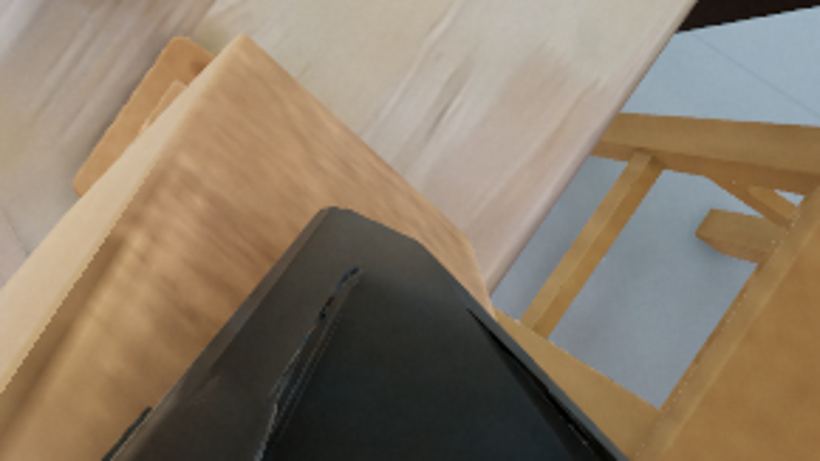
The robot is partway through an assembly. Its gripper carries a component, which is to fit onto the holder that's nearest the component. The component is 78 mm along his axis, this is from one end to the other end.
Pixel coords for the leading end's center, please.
(252, 229)

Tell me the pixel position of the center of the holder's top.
(193, 180)

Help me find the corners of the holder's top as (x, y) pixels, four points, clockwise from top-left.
(175, 76), (297, 161), (210, 288), (89, 199)

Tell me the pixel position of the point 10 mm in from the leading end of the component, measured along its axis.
(242, 265)

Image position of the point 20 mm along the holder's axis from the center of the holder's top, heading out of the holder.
(188, 190)

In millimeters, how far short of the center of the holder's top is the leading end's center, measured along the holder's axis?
Can't tell exactly when looking along the axis: probably 36 to 51 mm. A look from the side would help.

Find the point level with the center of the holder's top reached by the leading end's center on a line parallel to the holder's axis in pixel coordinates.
(243, 196)

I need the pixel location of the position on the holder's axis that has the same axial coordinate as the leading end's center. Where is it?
(181, 206)

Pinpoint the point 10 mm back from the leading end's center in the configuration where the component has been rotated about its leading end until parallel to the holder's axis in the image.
(255, 241)

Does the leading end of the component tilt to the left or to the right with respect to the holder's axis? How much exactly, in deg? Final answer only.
10° right

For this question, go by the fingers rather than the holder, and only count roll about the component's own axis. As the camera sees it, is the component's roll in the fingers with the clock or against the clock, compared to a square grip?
with the clock

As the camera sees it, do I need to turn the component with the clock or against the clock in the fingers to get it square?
against

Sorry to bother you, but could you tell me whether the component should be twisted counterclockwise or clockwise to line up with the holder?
Counterclockwise

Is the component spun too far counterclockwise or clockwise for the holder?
Clockwise

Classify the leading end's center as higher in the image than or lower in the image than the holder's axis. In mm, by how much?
3.1 mm lower

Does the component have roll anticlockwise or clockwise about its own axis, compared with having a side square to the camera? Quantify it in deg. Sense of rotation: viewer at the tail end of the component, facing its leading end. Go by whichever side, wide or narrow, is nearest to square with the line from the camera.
29° clockwise

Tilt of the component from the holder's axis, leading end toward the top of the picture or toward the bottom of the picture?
up
